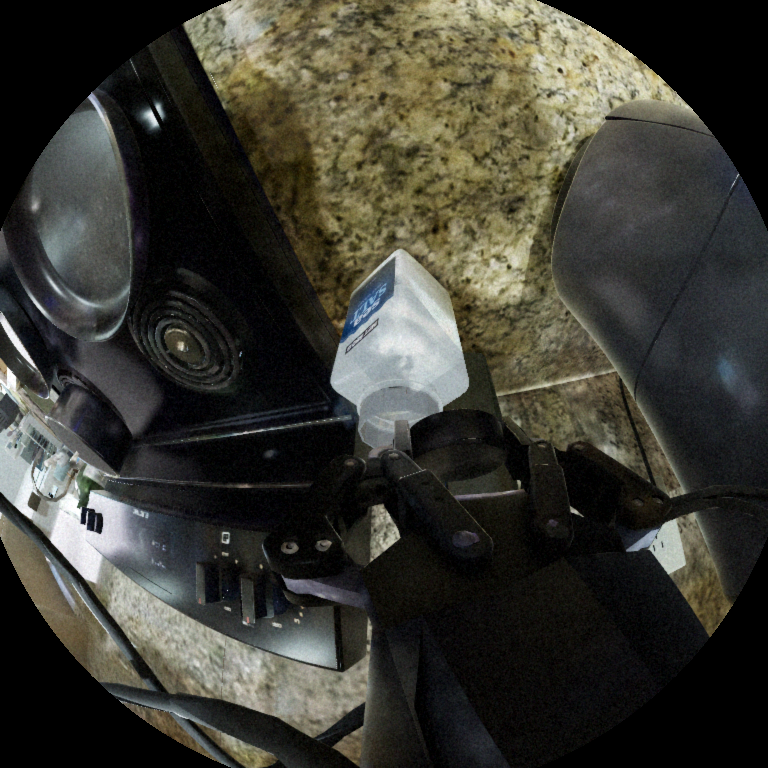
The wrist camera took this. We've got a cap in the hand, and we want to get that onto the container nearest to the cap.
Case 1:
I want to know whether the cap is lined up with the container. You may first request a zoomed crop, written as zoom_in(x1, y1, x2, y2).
zoom_in(310, 260, 590, 540)
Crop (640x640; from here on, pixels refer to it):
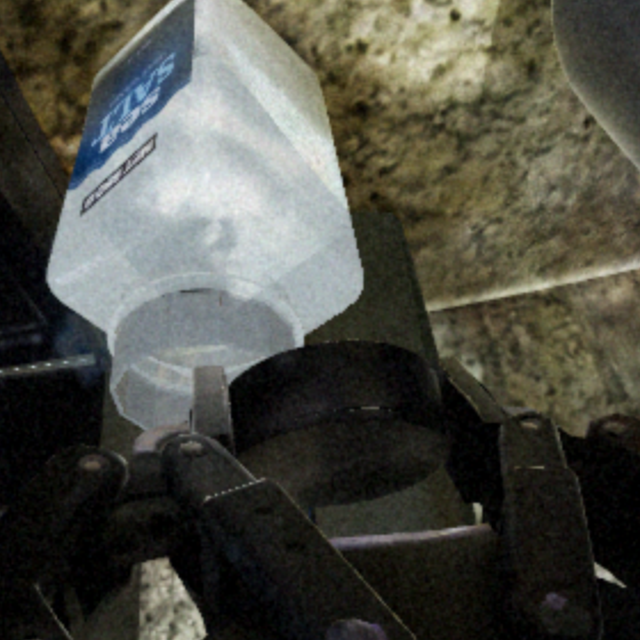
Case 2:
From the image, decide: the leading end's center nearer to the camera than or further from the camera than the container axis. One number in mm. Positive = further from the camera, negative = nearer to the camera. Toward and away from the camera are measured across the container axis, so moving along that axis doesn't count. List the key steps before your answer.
Leading end at [330, 400], container at [204, 398]
Gap along the axis ≈ 5.4 mm
Pushed straight on, it lands at [328, 382]
Its miss has a component of 7.9 px nearer to the camera
Scale that way ≈ 2.11 px/mm
Offset = 7.9 / 2.11 = 3.7 mm
Final answer: -3.7
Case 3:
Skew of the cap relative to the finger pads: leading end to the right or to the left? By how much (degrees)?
0 degrees
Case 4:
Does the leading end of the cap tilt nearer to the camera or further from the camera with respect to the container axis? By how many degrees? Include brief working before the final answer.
If it were straight, the cap would be seen about 58° from end-on
It's seen about 63° from end-on
Its tail end leans 63 - 58 = 5° further from the camera, so its leading end points nearer to the camera
Final answer: 5 degrees nearer
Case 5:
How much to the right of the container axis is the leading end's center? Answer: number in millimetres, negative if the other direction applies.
+32.0
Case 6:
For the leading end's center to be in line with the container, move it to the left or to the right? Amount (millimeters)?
32.0 mm left
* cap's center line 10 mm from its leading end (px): [334, 436]
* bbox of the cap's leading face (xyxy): [221, 339, 436, 446]
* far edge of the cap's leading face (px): [324, 445]
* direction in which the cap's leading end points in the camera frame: [0.02, -0.78, 0.62]
